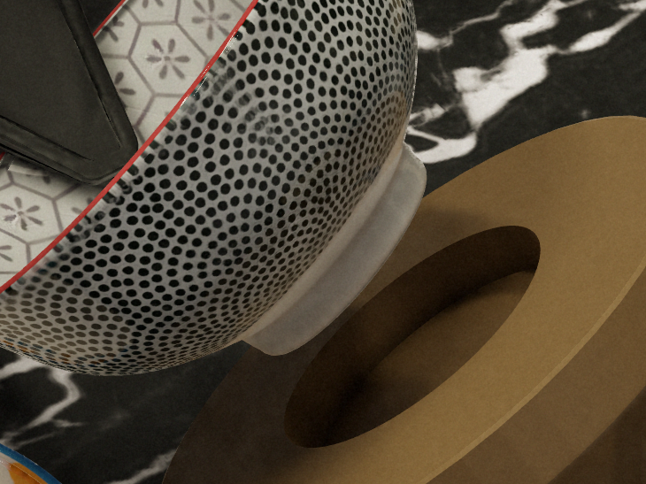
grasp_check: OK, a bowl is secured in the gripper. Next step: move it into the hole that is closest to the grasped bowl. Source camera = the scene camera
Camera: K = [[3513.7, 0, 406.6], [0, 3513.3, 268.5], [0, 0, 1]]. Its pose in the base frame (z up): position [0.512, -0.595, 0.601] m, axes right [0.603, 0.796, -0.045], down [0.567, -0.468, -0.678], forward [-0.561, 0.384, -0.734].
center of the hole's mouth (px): x=410, y=334
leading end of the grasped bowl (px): x=347, y=260
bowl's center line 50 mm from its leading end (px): x=153, y=102
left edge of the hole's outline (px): x=287, y=437
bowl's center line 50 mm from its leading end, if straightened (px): x=189, y=70
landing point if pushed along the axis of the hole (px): x=409, y=335
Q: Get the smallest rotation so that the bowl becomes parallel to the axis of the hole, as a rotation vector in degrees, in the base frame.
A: [-8, 6, -4]
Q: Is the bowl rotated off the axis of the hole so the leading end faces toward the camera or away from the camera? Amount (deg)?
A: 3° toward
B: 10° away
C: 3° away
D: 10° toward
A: A
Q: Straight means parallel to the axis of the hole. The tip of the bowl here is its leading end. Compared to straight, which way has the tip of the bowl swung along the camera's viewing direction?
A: Toward the camera
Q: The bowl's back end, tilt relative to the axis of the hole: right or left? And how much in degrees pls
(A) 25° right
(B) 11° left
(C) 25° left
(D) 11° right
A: B
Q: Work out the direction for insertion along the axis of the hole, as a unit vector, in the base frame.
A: [0.59, 0.26, -0.76]
